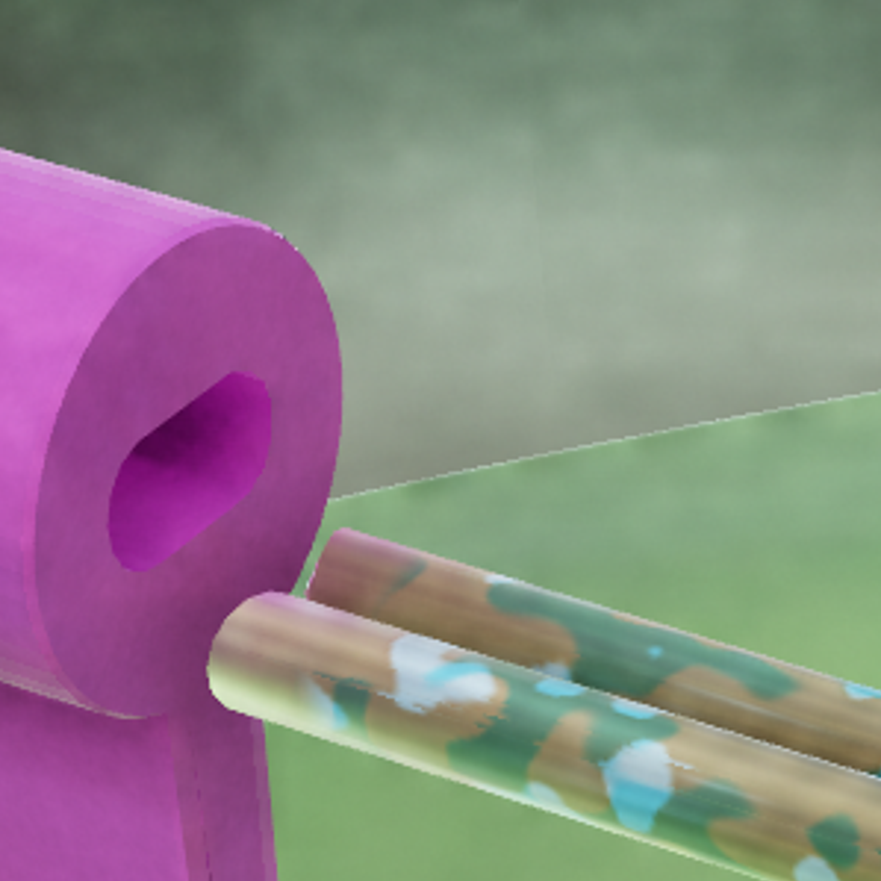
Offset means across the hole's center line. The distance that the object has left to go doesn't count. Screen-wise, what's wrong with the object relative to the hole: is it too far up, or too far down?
It's too far down on the screen.
